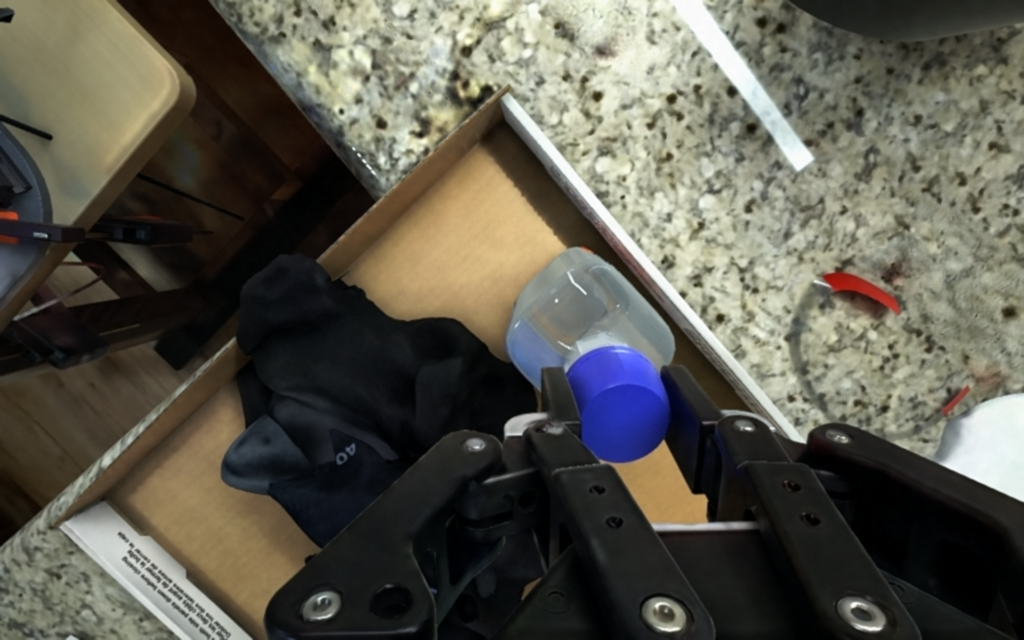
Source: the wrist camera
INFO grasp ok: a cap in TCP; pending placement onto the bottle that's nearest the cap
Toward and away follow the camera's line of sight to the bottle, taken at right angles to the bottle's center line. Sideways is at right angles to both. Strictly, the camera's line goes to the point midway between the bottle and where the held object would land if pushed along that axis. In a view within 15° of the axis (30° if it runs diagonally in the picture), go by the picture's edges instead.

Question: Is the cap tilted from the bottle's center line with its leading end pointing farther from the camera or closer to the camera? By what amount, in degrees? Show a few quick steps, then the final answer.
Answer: If it were straight, the cap would be seen about 19° from end-on
It's seen about 28° from end-on
Its tail end leans 28 - 19 = 9° farther from the camera, so its leading end points closer to the camera
=> Closer, 9°
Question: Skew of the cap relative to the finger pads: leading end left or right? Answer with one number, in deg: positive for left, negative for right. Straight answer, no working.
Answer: 1
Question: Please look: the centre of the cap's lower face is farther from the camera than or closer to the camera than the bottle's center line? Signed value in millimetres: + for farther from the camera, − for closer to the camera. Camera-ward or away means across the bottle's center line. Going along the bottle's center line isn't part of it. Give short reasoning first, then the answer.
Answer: Leading end at [609, 390], bottle at [605, 379]
Gap along the axis ≈ 14.0 mm
Pushed straight on, it lands at [604, 378]
Its miss has a component of 1.2 px closer to the camera
Scale that way ≈ 2.82 px/mm
Offset = 1.2 / 2.82 = 0.4 mm
=> -0.4
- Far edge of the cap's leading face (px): [627, 430]
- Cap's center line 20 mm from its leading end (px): [623, 421]
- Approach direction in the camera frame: [0.04, -0.17, 0.98]
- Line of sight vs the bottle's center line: 18°
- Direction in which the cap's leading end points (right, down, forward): [-0.03, -0.32, 0.95]
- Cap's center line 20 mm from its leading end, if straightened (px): [618, 411]
